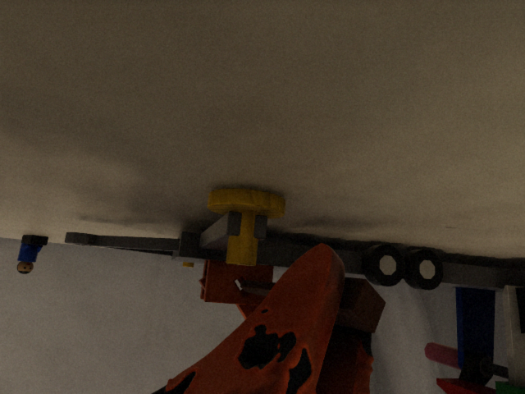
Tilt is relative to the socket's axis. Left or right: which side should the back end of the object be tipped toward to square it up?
Left
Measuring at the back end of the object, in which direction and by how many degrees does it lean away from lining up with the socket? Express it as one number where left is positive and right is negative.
-22°
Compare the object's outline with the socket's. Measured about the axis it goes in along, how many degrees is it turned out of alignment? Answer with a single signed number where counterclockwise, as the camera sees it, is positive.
+20 degrees
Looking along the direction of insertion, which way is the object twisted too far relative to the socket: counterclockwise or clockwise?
counterclockwise
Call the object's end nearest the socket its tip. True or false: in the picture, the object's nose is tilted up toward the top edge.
True
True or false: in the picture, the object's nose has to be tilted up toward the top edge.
False
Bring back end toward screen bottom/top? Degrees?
Toward screen top, 4°
